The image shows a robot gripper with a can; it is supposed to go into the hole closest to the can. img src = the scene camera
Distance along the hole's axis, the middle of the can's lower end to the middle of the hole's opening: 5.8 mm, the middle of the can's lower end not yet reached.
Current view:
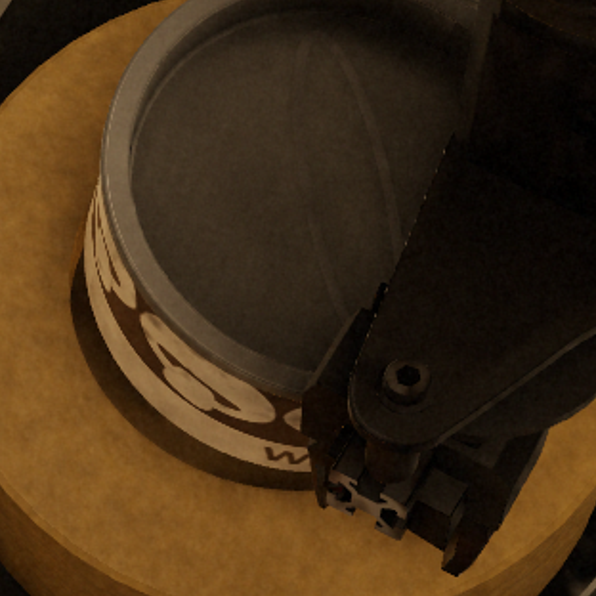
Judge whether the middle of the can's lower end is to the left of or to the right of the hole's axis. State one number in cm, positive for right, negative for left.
+0.10

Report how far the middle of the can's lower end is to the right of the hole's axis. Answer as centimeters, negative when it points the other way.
+0.10

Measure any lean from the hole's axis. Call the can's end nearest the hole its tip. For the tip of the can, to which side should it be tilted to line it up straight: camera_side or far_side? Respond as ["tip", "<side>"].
["tip", "camera_side"]

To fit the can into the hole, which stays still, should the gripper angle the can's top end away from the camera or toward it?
Angle the top end 3 degrees away from the camera.

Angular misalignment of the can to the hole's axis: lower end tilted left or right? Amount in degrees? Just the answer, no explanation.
left, 7°

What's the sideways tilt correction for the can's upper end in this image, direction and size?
Left, 7°

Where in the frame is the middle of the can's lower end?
[302, 265]

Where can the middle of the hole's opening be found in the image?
[292, 285]

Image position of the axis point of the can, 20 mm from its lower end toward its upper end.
[329, 207]

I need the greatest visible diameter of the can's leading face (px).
440 px

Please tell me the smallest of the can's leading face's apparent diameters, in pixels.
393 px

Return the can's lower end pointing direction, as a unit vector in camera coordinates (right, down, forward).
[-0.14, 0.37, 0.92]

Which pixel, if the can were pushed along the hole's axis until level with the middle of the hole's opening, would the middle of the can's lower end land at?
[299, 284]

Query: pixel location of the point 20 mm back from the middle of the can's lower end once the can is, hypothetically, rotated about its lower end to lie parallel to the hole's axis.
[313, 198]
